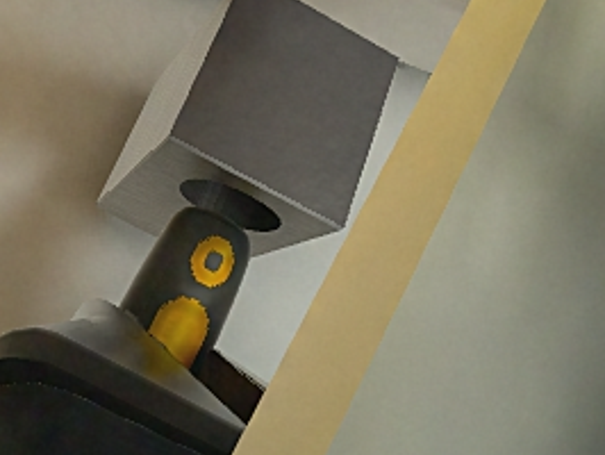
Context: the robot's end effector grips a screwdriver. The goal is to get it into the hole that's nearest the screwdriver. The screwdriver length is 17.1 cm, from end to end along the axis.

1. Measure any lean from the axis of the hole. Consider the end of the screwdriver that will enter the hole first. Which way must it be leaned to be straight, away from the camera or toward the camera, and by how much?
Away from the camera, 13.9°
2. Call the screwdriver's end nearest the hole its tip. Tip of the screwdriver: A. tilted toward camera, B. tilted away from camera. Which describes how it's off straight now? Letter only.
A
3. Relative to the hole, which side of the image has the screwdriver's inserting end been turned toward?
Right
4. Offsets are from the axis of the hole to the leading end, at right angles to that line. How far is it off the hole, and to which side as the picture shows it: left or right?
1 mm to the left
